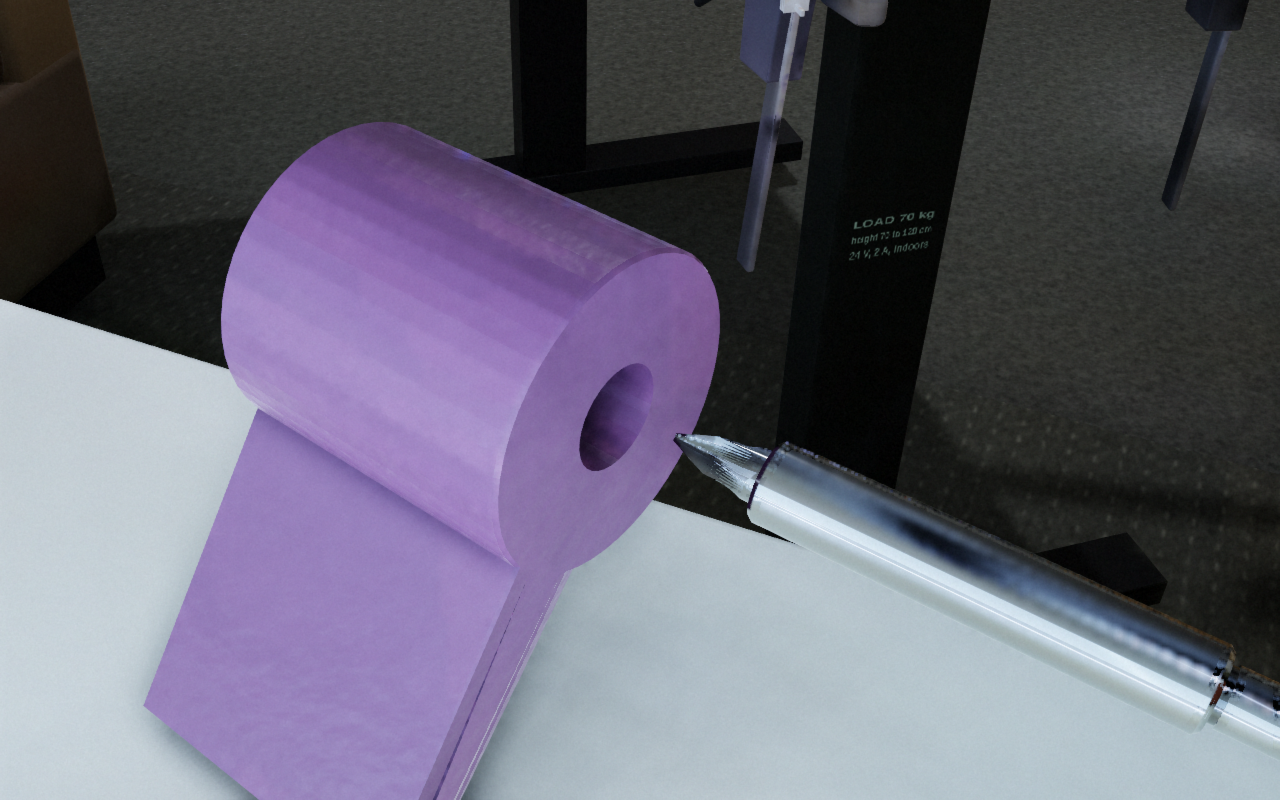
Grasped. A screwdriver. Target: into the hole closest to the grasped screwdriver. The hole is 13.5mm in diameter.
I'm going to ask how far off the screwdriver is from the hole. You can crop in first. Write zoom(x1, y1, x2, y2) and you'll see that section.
zoom(510, 170, 1080, 740)
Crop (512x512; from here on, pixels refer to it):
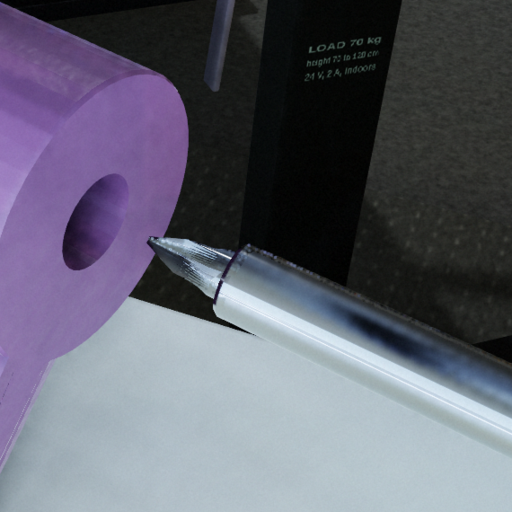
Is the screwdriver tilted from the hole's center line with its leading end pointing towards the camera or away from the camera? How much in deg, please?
towards, 8.2°
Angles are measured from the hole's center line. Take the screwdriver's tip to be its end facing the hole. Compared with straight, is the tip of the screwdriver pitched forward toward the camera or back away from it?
The tip is pitched forward toward the camera.
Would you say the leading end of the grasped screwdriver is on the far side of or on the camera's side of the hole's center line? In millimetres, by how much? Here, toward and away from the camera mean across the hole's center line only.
camera's side, 4 mm
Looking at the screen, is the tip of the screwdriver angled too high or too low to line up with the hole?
Too low
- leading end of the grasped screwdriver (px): [148, 239]
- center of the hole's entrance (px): [96, 222]
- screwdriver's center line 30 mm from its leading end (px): [379, 348]
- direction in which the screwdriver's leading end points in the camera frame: [-0.86, -0.40, 0.33]
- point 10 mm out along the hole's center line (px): [159, 256]
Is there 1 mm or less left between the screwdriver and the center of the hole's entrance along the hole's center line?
no
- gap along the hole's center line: 10 mm
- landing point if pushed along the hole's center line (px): [86, 207]
